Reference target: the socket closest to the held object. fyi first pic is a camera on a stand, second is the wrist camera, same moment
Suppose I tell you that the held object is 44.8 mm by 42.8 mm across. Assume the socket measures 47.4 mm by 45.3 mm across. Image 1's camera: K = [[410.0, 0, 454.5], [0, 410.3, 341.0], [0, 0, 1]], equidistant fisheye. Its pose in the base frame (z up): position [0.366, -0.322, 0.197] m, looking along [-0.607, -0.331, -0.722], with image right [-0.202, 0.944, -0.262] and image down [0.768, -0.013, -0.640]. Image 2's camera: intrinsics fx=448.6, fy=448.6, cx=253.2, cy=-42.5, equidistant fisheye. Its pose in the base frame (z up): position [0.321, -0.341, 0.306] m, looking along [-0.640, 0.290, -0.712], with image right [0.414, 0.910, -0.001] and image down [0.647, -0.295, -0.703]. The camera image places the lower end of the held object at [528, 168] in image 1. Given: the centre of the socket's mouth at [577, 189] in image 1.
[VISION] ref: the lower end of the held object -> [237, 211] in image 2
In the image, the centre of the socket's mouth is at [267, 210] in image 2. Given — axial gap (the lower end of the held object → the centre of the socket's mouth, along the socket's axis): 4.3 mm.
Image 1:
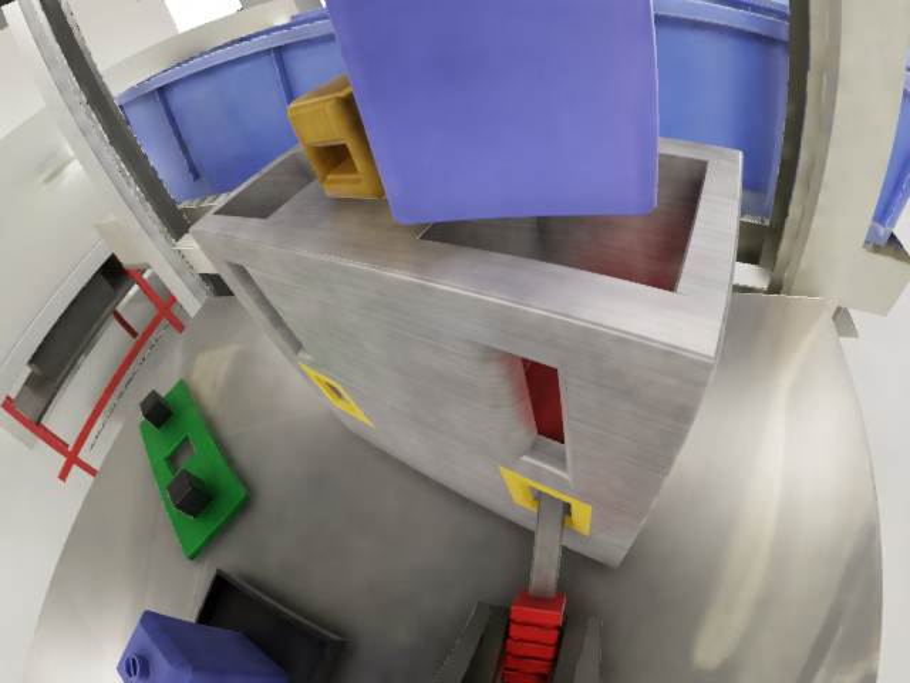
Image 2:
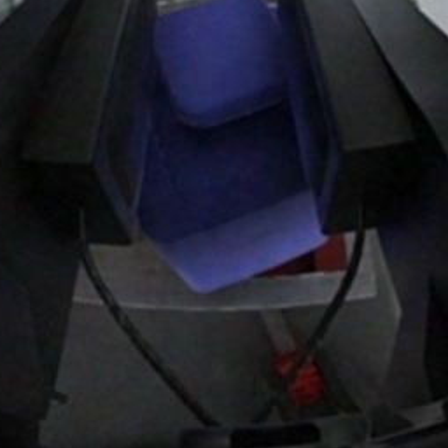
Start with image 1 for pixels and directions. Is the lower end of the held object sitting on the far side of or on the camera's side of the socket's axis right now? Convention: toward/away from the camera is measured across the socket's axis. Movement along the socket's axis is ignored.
far side
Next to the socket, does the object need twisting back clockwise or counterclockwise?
clockwise
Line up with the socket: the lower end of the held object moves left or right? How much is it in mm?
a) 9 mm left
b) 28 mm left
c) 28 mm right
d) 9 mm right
d
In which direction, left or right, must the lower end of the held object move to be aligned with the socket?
right
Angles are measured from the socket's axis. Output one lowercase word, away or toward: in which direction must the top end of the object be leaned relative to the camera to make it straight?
toward
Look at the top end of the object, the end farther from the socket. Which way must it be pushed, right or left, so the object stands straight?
Left
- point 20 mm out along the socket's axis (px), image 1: [564, 93]
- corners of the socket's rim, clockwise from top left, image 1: [417, 237], [520, 139], [707, 160], [674, 291]
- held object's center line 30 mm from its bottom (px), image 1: [503, 20]
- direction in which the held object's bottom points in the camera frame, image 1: [0.21, 0.70, 0.68]
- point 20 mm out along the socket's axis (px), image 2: [269, 196]
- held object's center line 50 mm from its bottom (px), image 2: [230, 145]
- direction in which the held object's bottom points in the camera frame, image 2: [0.00, 0.76, 0.64]
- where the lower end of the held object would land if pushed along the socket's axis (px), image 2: [237, 214]
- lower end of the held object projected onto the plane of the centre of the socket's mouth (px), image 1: [532, 186]
